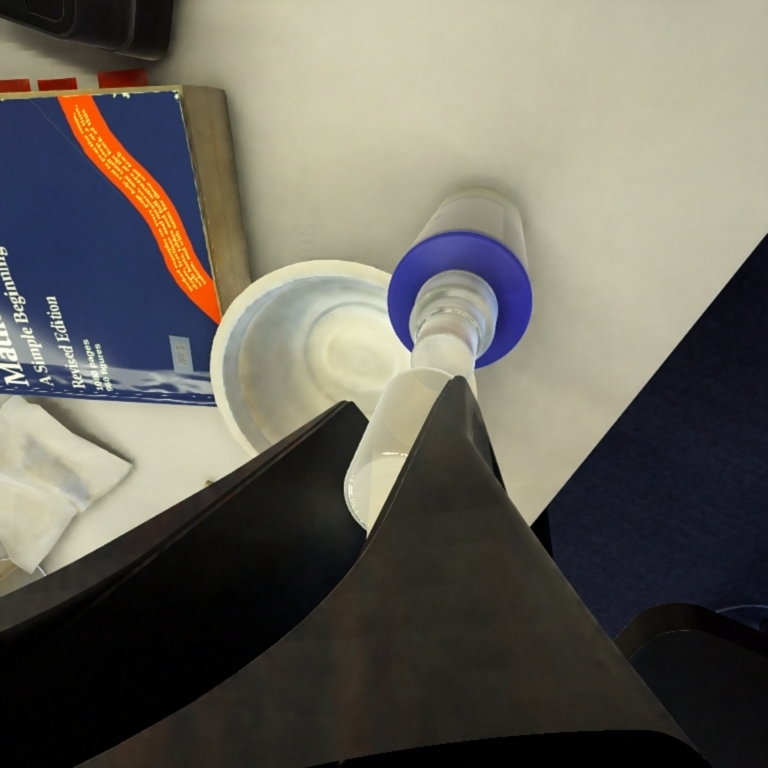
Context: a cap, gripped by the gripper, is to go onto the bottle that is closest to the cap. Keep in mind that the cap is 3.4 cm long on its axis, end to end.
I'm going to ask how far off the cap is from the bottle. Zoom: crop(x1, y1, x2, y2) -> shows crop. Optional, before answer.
crop(340, 310, 510, 480)
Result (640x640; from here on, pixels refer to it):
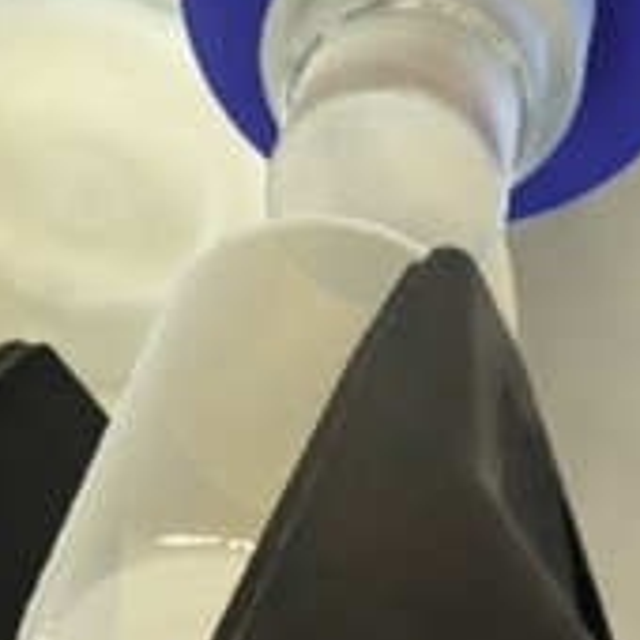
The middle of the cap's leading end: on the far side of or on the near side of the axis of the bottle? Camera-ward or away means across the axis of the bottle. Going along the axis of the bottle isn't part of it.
far side
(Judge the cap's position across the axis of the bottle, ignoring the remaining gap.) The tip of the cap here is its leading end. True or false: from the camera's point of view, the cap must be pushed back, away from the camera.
False
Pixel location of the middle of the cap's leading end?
(326, 378)
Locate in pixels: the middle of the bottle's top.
(383, 203)
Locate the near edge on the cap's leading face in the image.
(367, 220)
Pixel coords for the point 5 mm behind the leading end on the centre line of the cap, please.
(314, 418)
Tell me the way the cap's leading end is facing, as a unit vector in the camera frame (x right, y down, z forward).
[0.21, -0.43, 0.88]
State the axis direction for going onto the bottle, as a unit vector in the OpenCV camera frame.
[0.20, -0.43, 0.88]
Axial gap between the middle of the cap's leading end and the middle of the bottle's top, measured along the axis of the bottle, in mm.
23.2 mm
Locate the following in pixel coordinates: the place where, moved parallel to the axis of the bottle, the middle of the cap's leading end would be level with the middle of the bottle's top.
(367, 224)
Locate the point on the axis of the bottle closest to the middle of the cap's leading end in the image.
(344, 355)
